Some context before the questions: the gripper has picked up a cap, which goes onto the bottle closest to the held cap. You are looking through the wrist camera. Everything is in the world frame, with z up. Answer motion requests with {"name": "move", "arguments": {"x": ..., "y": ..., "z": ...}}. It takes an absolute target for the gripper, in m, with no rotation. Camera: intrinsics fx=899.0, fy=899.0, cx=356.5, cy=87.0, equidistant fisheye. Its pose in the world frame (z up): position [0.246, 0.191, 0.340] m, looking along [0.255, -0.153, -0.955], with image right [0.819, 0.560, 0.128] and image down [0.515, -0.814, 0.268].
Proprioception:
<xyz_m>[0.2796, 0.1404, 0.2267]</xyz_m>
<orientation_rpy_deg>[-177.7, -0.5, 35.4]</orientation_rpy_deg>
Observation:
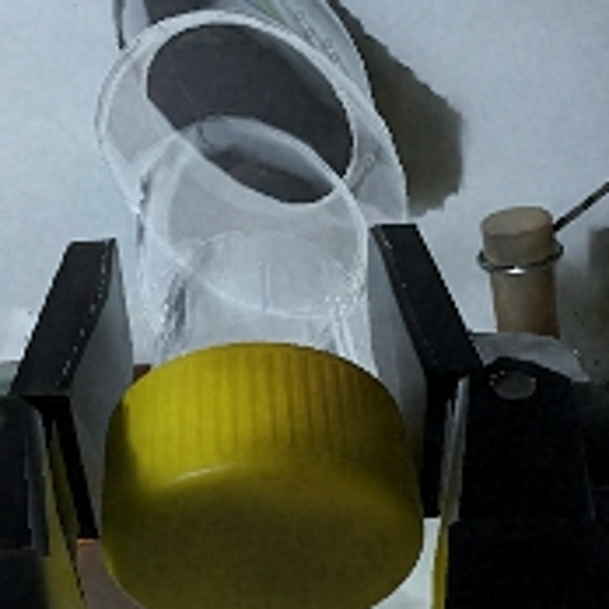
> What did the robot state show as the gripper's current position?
[0.2796, 0.1404, 0.2267]

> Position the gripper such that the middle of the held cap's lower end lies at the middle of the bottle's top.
{"name": "move", "arguments": {"x": 0.2822, "y": 0.1377, "z": 0.2121}}
